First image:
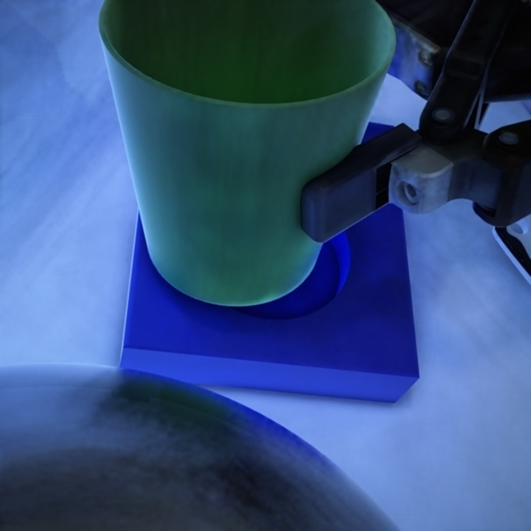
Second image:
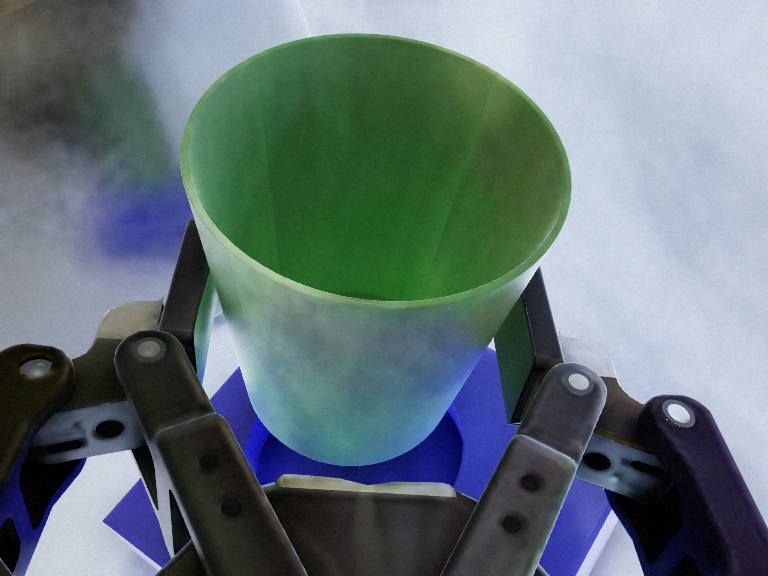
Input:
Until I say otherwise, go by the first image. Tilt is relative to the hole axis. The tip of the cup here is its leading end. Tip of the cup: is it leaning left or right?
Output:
Right.
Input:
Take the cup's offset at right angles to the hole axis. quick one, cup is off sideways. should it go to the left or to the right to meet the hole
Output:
to the right
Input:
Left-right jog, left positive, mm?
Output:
-11 mm
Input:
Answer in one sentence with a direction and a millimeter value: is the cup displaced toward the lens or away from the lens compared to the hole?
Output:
It is displaced 13 mm toward the lens.
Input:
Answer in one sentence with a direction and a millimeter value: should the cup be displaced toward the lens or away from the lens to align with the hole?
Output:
It should be displaced 13 mm away from the lens.
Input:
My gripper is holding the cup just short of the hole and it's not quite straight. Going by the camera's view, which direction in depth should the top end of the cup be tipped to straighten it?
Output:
Toward the camera
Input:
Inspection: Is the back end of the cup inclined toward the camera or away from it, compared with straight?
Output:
The back end is inclined 10° away from the camera.
